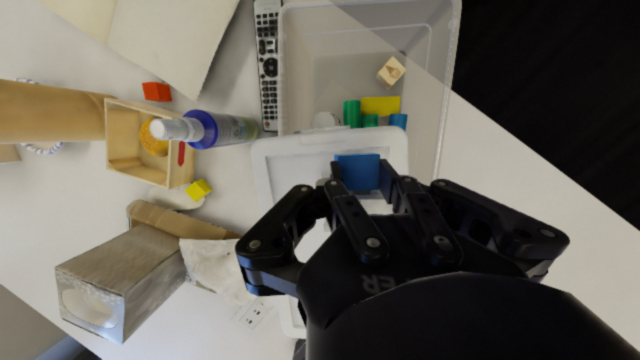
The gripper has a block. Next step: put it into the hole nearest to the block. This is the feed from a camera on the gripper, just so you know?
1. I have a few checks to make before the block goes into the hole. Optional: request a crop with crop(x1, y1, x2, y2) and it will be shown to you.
crop(310, 110, 410, 210)
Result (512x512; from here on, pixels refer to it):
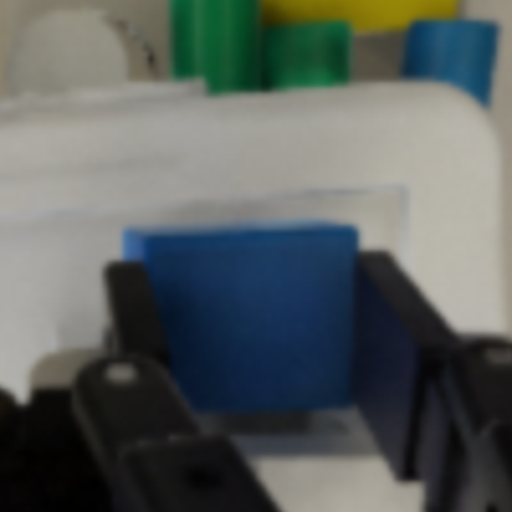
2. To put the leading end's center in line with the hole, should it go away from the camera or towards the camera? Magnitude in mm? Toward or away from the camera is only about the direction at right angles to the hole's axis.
Can't tell exactly from this view: probably between 5 mm towards and 8 mm away. A closer look or another angle would help.
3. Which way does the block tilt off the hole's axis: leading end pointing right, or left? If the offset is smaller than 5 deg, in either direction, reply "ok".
ok
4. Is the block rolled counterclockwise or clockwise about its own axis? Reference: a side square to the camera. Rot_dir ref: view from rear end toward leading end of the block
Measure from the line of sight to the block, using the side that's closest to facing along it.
counterclockwise
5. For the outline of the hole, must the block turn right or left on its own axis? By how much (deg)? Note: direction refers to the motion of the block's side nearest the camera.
0 deg
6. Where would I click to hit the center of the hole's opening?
[231, 419]
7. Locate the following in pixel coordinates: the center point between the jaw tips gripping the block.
[240, 303]
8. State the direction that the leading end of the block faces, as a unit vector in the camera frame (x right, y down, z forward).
[0.03, 0.98, 0.21]
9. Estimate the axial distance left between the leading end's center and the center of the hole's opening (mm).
4 mm
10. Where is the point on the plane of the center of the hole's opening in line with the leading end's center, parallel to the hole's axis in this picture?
[234, 422]
